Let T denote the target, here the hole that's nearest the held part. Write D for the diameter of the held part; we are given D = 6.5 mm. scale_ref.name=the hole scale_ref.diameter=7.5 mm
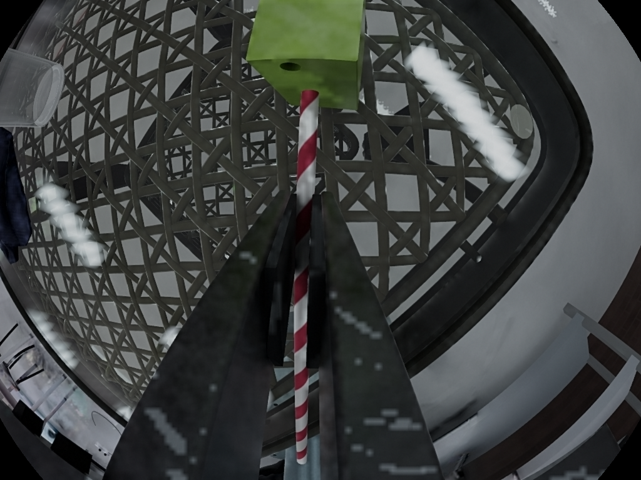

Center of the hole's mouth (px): [290, 66]
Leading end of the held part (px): [310, 93]
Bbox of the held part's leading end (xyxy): [301, 89, 319, 96]
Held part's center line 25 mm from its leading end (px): [307, 157]
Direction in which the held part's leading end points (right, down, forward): [0.04, -0.98, -0.19]
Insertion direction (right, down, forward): [0.11, -0.96, -0.26]
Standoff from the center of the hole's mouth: 6.7 mm
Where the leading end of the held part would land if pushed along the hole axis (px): [312, 77]
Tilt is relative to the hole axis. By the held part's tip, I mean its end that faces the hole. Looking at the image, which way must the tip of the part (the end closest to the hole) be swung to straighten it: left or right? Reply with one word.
right
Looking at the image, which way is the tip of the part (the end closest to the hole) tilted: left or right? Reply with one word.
left
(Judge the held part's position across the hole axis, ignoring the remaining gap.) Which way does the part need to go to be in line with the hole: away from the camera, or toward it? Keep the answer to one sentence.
It needs to go toward the camera.
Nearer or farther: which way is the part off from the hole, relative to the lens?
Farther
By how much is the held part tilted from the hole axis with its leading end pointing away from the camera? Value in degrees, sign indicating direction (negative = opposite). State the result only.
4.2
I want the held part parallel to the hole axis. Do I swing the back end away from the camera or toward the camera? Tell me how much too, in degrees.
Away, 4.2 degrees
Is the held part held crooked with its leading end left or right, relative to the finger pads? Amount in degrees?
0.0 degrees
